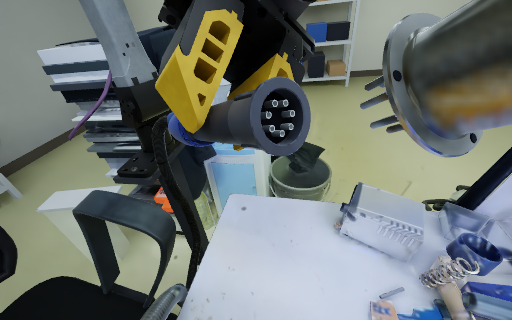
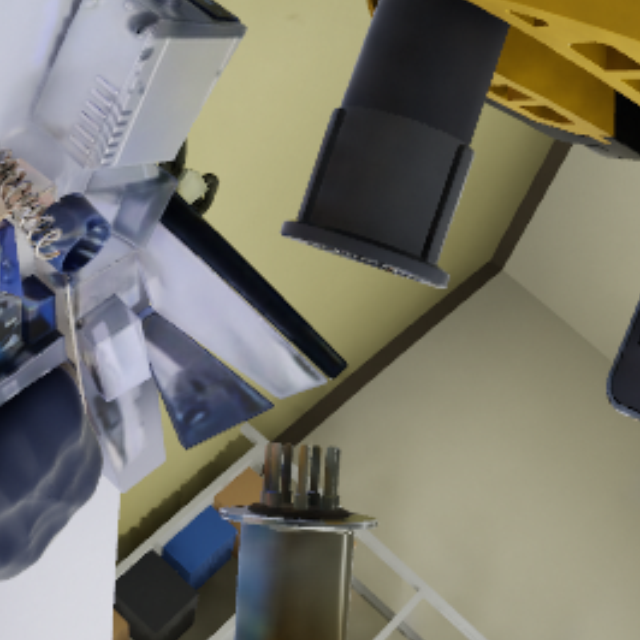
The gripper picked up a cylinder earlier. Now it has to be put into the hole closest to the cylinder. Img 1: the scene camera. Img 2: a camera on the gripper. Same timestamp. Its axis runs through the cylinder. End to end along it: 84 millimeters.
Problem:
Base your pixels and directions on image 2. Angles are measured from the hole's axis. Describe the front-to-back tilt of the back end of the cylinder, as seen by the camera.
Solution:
Leaning toward the camera
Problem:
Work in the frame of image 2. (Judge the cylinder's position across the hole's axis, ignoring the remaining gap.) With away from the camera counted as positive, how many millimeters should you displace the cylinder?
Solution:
-2.1 mm
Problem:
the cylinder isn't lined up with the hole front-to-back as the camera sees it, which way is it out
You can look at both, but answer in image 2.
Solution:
back, away from the camera
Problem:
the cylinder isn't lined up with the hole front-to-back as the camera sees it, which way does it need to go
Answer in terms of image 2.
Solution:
forward, toward the camera
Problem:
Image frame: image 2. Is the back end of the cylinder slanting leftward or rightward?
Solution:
It slants rightward.
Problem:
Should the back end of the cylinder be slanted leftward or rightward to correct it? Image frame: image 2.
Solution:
It should be slanted leftward.
